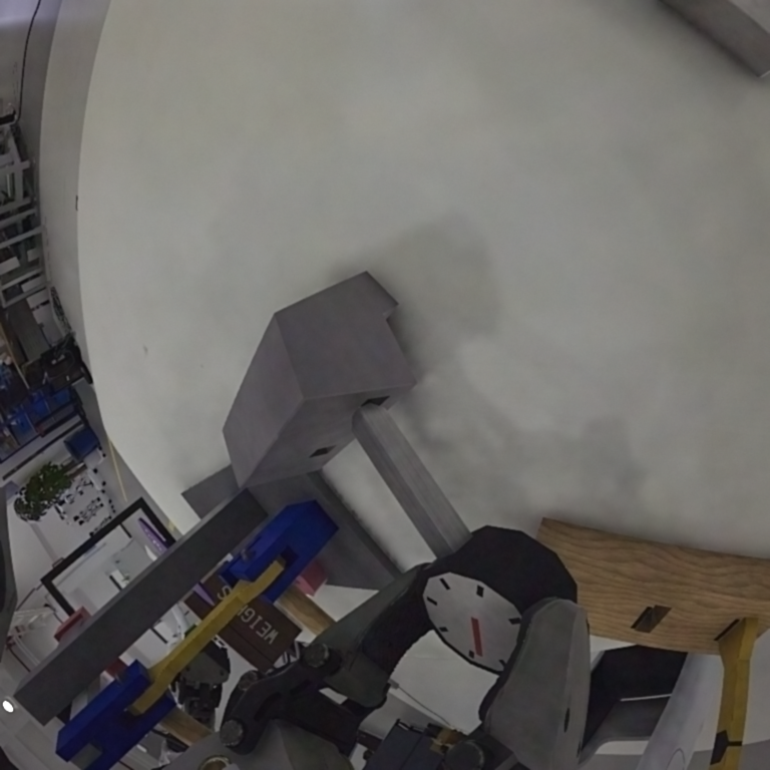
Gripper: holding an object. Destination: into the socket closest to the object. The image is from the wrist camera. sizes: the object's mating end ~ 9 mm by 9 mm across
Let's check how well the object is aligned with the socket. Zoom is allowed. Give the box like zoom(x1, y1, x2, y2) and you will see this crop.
zoom(290, 350, 430, 490)
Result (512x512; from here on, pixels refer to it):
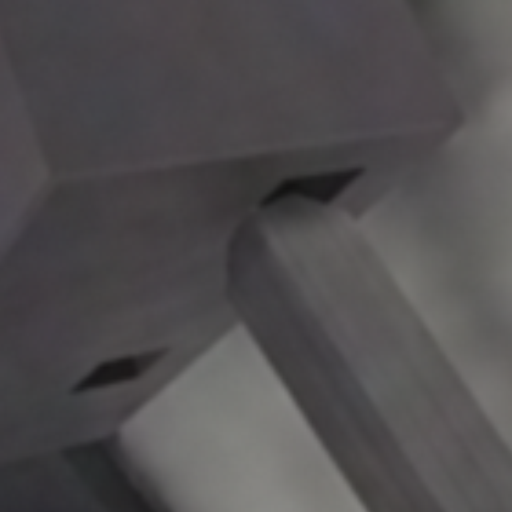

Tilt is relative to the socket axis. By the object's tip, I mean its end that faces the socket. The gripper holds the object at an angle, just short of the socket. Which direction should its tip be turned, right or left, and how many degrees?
Right, 9.7 degrees

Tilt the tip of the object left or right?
Right

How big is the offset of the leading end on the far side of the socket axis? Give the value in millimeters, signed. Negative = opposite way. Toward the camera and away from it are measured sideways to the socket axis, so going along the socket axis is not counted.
-9.5

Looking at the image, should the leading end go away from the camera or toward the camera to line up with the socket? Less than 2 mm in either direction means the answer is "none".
Away
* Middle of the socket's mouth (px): (300, 198)
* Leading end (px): (260, 215)
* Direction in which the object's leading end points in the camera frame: [-0.55, -0.79, 0.28]
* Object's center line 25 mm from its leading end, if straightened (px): (381, 491)
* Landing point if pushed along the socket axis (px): (247, 184)
